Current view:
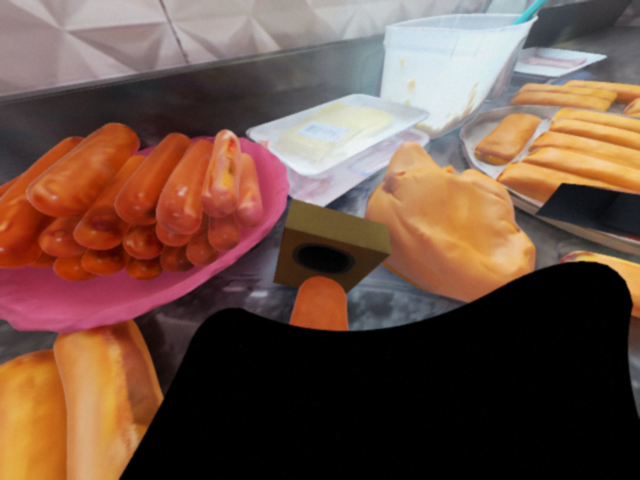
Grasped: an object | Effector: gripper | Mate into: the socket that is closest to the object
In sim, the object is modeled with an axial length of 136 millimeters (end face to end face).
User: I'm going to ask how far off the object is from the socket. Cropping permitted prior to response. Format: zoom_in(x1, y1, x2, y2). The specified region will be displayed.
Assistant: zoom_in(260, 230, 380, 350)
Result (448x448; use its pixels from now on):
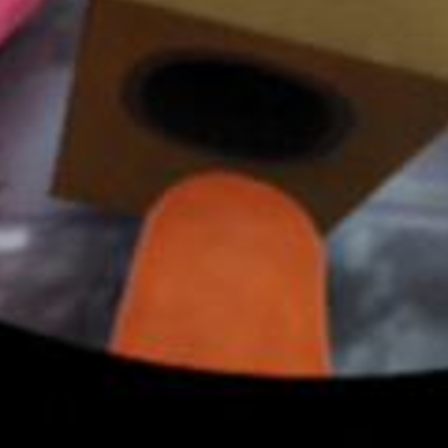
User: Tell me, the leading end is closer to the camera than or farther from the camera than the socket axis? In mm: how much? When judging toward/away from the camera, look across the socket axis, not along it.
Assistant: farther, 7.0 mm
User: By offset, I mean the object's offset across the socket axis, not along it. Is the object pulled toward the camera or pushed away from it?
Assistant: pushed
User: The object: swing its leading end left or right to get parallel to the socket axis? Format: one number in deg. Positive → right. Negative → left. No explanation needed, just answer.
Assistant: 1
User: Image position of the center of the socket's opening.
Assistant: [236, 112]
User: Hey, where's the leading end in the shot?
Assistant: [233, 182]
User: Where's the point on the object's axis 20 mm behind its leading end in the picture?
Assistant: [221, 324]
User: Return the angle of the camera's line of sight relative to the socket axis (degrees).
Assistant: 59°
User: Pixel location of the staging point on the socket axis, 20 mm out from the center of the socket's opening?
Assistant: [222, 247]
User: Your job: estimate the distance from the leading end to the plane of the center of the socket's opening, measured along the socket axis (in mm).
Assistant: 7.6 mm
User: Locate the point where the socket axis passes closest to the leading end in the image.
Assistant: [231, 159]
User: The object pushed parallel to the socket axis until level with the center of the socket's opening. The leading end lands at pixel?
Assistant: [238, 137]
